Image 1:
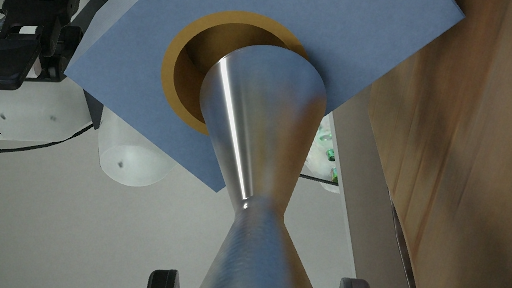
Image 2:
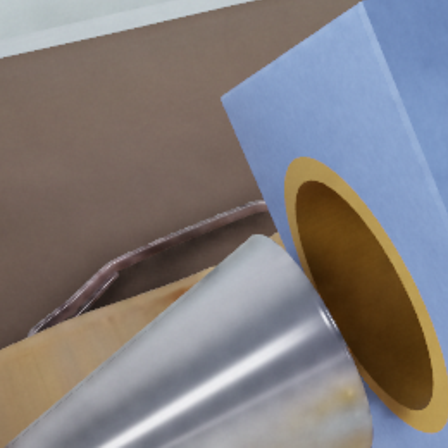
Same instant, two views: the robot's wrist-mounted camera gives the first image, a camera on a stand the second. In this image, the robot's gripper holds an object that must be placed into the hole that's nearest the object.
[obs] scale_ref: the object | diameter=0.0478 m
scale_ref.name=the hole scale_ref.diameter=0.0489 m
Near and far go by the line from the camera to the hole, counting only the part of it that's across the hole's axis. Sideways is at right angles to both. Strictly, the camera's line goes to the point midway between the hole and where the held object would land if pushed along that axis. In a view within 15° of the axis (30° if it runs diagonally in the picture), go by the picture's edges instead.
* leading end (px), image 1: (262, 102)
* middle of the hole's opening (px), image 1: (236, 81)
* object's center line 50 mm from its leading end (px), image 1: (260, 188)
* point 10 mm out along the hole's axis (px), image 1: (235, 94)
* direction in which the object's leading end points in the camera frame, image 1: [0.03, -0.59, 0.81]
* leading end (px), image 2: (306, 343)
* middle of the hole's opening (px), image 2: (358, 295)
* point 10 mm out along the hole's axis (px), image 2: (312, 321)
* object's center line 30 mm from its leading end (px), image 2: (156, 430)
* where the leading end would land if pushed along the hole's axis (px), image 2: (351, 316)
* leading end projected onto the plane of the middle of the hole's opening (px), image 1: (262, 87)

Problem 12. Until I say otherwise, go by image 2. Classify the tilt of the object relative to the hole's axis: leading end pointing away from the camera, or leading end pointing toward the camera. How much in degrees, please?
away, 1.8 degrees

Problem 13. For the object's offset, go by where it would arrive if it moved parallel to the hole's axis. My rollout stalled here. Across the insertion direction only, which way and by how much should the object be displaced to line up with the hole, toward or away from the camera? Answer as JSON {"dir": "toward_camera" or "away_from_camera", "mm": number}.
{"dir": "toward_camera", "mm": 10}

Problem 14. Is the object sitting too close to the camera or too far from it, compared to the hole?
Too far
